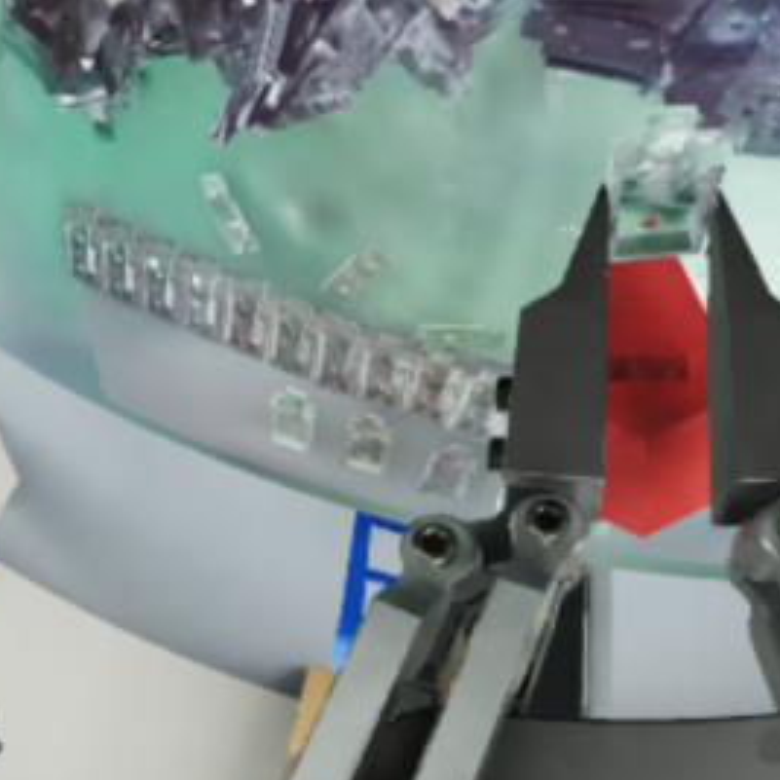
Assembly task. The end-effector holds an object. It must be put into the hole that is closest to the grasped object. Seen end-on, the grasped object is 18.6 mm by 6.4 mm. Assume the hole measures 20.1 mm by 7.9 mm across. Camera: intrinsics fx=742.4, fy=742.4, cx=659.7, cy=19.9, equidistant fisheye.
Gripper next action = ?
Tilt the object's rear end 5 degrees to the left and 21 degrees away from the viewer, pivoting on its leading end. Roll it 9 degrees clockwise, as seen from its rear end. Move the object 1 mm to the left and 3 mm toward the viewer. Then push it straight in.

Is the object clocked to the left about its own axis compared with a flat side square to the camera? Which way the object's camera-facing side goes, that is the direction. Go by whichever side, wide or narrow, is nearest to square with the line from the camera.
No

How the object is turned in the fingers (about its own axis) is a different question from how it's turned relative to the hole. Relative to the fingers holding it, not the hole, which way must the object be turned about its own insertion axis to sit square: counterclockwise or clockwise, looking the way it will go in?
Clockwise

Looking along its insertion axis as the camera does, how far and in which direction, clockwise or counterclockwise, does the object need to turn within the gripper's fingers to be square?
It needs to turn 10° clockwise in the fingers.

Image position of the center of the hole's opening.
(643, 368)

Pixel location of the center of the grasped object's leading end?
(650, 244)

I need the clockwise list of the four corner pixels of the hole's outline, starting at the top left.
(597, 355), (688, 354), (690, 380), (596, 380)

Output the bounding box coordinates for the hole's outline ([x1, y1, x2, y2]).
[596, 354, 690, 380]

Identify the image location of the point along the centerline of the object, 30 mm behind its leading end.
(668, 152)

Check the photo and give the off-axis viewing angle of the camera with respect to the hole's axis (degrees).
43 degrees

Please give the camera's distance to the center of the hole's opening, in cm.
16.7 cm

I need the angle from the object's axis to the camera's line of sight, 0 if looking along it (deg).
31 degrees

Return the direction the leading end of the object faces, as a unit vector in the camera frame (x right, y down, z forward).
[-0.11, 0.74, 0.67]

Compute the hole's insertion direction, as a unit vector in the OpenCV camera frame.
[-0.03, 0.94, 0.35]

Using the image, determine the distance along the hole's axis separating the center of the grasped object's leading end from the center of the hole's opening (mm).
33 mm

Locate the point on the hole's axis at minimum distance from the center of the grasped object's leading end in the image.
(645, 254)

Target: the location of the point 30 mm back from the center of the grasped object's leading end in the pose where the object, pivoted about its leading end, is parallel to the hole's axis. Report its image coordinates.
(654, 109)

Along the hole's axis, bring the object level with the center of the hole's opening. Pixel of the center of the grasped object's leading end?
(647, 358)

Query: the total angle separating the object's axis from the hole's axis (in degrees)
22 degrees
